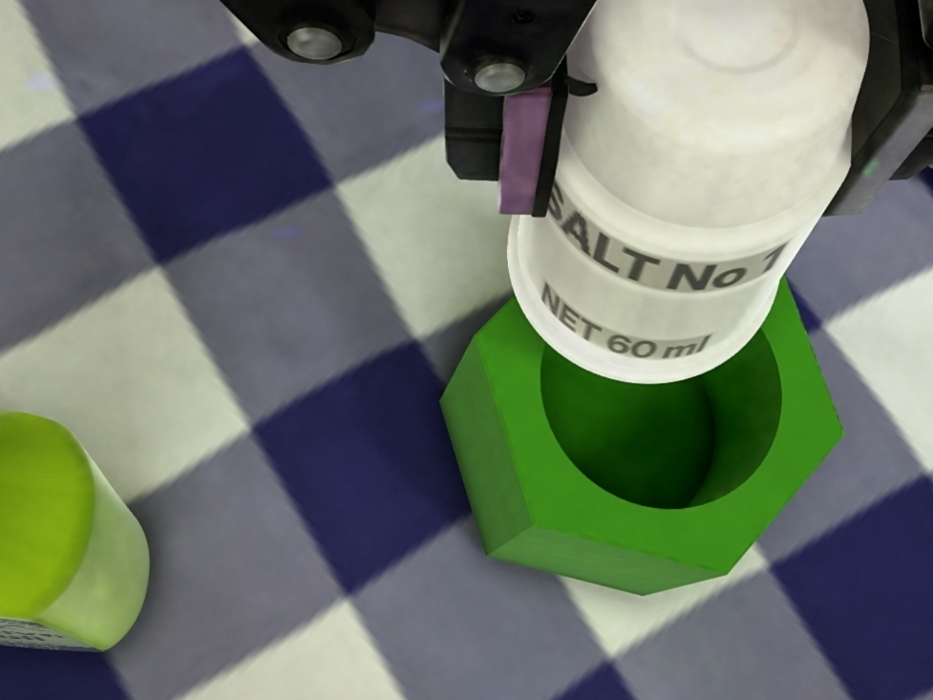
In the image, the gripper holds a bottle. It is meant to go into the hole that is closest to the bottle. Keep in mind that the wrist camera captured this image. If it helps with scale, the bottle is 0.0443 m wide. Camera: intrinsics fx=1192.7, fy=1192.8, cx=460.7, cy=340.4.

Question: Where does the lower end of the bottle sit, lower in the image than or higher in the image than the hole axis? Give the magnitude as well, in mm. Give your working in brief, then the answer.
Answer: Leading end at (642, 254), hole at (662, 384)
Gap along the axis ≈ 24.4 mm
Pushed straight in, it lands at (604, 299)
Its miss has a component of 82.5 px toward the top of the picture
Scale that way ≈ 5.28 px/mm
Offset = 82.5 / 5.28 = 15.6 mm
Answer: 15.6 mm higher

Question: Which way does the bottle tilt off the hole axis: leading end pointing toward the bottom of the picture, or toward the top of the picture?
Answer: down

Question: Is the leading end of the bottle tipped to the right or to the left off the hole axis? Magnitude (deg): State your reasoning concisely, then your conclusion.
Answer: Leading end at (642, 254)
50 mm back along its center line: (699, 103)
If it were straight, that would be at (756, 115)
The difference has a component of 54.1 px to the left
At about 7.78 px/mm, that's 54.1 / 7.78 = 7.0 mm
Its rear end leans asin(7.0 / 50) = 8° that way, so its leading end points to the right
Answer: 8° right

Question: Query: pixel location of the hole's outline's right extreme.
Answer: (781, 388)

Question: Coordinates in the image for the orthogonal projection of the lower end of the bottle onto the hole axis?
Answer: (707, 348)

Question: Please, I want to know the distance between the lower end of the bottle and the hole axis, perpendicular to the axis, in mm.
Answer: 18.6

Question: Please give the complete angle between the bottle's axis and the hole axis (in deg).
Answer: 8
